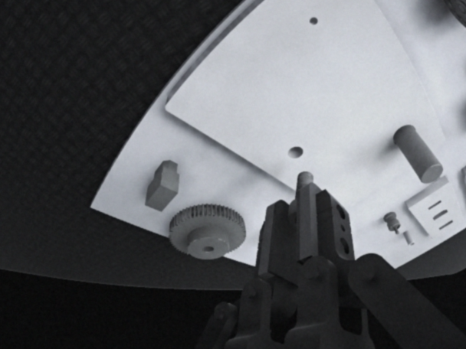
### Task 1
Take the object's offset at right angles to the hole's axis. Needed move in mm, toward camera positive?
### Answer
-5.5 mm
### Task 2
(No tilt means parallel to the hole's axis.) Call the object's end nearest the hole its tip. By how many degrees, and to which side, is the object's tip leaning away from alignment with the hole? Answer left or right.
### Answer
16 degrees, right
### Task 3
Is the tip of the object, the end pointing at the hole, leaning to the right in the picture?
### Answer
Yes
